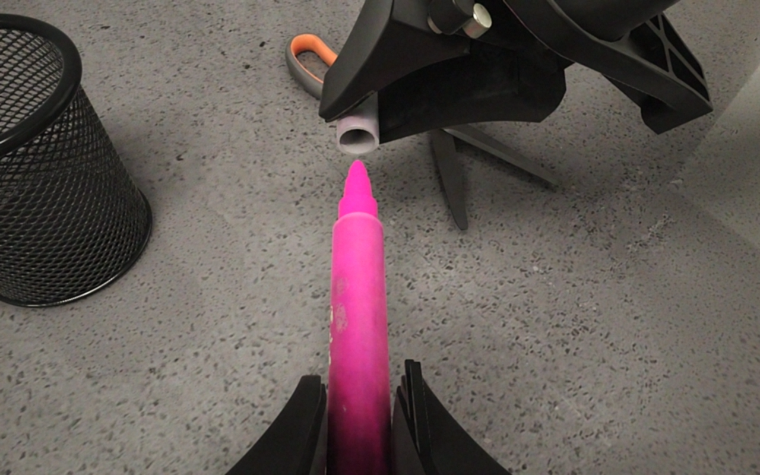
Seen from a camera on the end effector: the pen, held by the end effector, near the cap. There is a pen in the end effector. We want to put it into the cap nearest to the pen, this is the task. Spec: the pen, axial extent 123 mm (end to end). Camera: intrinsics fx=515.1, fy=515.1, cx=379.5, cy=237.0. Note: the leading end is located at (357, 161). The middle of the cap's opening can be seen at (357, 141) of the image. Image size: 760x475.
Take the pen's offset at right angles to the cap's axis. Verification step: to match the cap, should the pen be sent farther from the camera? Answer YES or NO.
YES
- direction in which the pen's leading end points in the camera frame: [-0.03, -0.85, 0.53]
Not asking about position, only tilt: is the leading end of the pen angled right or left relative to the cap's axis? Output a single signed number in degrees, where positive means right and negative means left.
0
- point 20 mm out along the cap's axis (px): (357, 186)
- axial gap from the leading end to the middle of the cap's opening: 16 mm
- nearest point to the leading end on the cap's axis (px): (357, 177)
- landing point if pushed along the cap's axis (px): (357, 124)
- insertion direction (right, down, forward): [-0.03, -0.84, 0.53]
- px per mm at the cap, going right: 2.9
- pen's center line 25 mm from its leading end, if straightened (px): (358, 226)
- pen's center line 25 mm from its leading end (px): (358, 226)
